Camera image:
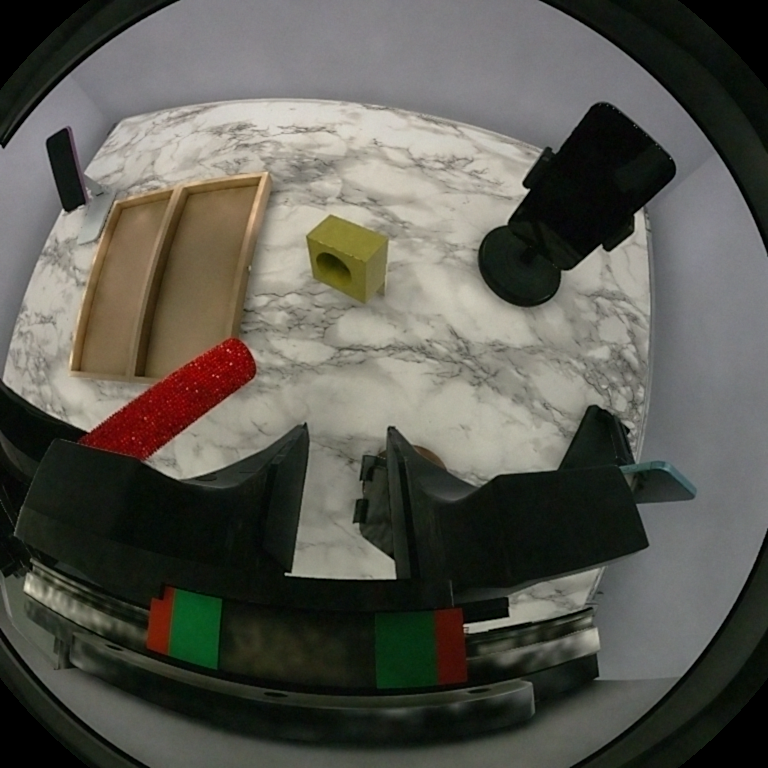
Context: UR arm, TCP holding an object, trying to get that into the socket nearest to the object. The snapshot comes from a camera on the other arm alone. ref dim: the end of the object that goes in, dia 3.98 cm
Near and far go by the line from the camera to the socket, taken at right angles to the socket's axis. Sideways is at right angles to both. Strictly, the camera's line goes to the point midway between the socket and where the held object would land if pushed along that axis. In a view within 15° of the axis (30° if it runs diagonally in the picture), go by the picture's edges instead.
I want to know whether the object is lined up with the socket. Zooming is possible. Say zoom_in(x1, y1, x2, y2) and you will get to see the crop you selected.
zoom_in(100, 170, 440, 510)
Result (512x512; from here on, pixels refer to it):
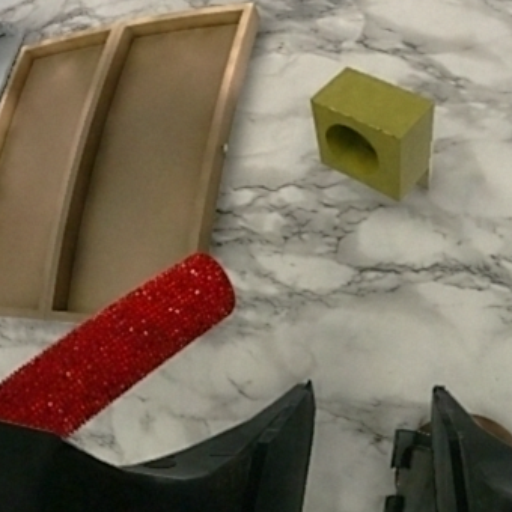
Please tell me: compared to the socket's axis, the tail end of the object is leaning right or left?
left
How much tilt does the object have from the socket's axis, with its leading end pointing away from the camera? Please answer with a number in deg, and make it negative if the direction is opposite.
18
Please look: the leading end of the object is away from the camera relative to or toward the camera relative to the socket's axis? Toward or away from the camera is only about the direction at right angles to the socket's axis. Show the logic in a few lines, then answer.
Leading end at (214, 282), socket at (351, 150)
Gap along the axis ≈ 112.2 mm
Pushed straight in, it lands at (334, 147)
Its miss has a component of 9.6 px away from the camera
Scale that way ≈ 0.82 px/mm
Offset = 9.6 / 0.82 = 11.7 mm
Final answer: away
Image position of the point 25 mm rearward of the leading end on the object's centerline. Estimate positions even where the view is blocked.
(179, 305)
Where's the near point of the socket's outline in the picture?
(364, 137)
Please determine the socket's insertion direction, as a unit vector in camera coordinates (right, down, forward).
[0.52, -0.78, 0.36]
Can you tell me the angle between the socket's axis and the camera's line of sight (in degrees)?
59
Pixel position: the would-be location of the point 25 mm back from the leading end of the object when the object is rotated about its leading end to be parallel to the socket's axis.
(186, 317)
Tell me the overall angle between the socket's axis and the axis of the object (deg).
24
